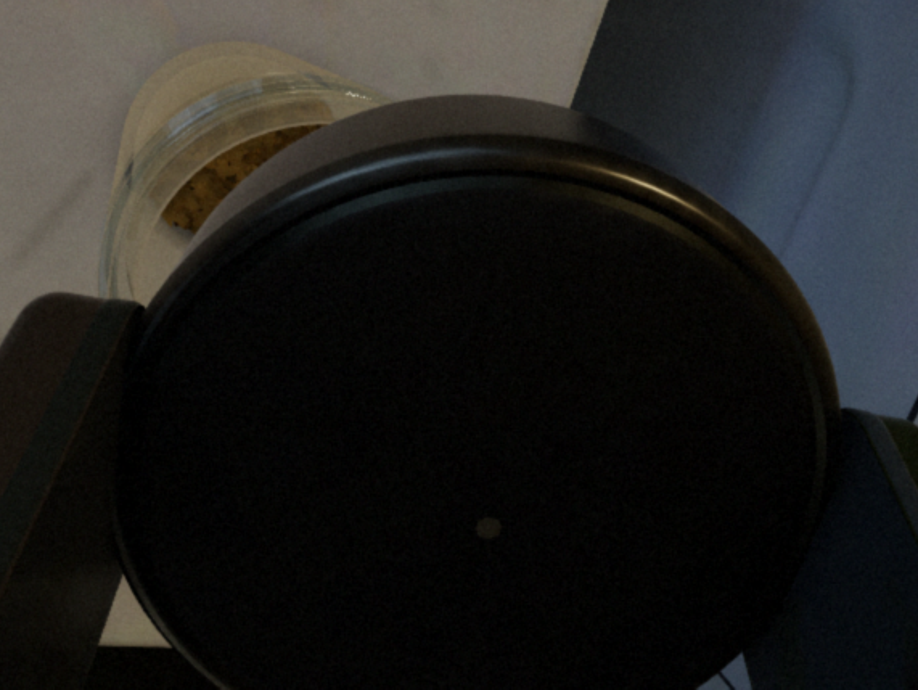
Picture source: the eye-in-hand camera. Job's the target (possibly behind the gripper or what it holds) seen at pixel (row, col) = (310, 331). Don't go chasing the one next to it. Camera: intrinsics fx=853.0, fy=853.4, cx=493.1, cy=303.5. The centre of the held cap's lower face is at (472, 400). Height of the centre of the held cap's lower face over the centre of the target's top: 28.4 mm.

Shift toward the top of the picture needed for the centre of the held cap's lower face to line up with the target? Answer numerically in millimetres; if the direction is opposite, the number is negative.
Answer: -2
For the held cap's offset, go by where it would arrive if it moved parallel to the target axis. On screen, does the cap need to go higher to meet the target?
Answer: No
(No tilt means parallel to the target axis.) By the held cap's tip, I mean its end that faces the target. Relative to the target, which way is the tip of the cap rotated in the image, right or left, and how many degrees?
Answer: Right, 16 degrees
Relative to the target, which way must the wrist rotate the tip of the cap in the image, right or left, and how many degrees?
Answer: Left, 16 degrees
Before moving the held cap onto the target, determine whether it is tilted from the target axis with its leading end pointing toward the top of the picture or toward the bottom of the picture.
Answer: up
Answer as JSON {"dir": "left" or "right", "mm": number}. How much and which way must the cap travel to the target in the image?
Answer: {"dir": "left", "mm": 6}
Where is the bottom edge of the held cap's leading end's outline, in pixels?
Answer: (473, 633)
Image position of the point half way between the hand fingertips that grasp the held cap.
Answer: (480, 423)
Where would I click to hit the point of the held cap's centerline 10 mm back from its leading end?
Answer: (482, 470)
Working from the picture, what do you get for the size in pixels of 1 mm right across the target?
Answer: 9.2
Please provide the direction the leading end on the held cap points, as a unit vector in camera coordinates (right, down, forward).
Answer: [-0.10, -0.40, 0.91]
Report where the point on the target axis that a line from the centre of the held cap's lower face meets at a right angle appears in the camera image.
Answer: (403, 431)
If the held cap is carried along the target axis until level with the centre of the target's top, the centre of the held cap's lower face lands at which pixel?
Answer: (383, 289)
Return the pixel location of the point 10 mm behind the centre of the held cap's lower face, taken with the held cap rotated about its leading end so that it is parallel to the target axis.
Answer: (520, 460)
